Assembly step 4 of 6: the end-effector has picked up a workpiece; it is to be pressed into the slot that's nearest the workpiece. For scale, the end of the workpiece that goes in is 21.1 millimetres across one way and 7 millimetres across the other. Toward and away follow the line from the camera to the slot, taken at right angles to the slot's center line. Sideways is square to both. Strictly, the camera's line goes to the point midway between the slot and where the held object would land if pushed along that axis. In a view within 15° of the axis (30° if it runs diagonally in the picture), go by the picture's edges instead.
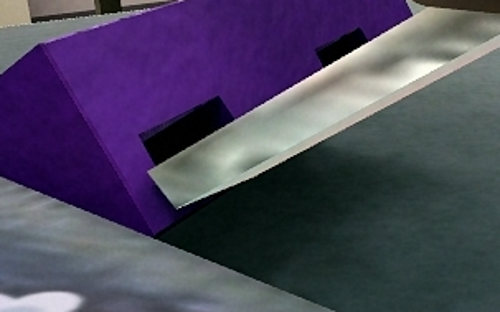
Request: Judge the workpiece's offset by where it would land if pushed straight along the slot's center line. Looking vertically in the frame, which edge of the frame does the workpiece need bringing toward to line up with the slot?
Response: The top edge

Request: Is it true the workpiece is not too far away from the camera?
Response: Yes

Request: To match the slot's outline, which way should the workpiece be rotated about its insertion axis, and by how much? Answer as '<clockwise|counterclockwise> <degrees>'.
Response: counterclockwise 7
